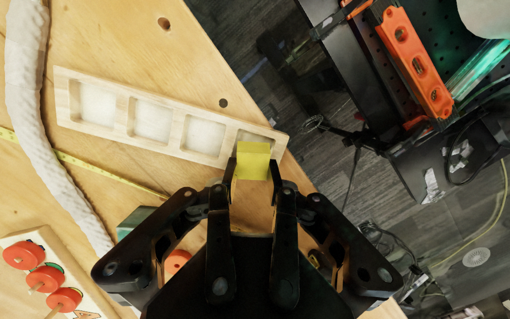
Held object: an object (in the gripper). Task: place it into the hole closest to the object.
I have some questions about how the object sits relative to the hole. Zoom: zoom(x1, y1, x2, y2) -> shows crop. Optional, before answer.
zoom(220, 90, 320, 190)
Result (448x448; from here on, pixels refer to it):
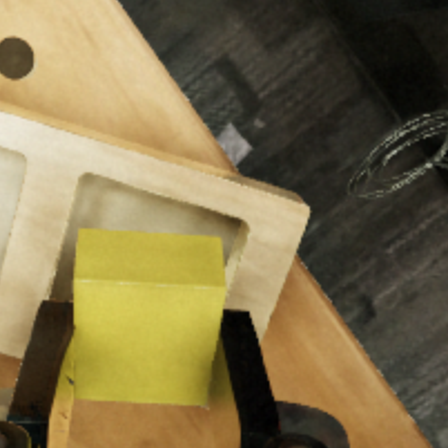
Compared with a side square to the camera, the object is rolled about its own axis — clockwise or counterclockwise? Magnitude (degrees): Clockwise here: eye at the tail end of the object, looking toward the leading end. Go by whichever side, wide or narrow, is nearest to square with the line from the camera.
Clockwise, 3 degrees
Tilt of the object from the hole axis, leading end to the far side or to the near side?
Near side
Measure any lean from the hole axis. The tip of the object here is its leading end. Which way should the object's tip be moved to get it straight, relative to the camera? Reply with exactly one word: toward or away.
away
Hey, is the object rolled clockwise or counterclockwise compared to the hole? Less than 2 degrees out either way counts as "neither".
Counterclockwise
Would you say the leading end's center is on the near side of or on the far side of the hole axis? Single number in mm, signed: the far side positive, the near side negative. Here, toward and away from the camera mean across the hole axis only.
-0.2
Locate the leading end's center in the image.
(145, 294)
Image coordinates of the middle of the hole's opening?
(142, 277)
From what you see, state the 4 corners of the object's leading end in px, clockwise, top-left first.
(78, 226), (221, 234), (203, 352), (77, 346)
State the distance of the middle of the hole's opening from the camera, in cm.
17.2 cm
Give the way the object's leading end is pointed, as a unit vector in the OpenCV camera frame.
[-0.01, -0.66, 0.75]
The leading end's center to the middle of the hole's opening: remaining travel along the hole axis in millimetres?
13.2 mm
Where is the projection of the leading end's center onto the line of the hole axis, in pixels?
(142, 295)
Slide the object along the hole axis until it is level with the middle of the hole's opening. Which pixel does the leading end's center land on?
(144, 276)
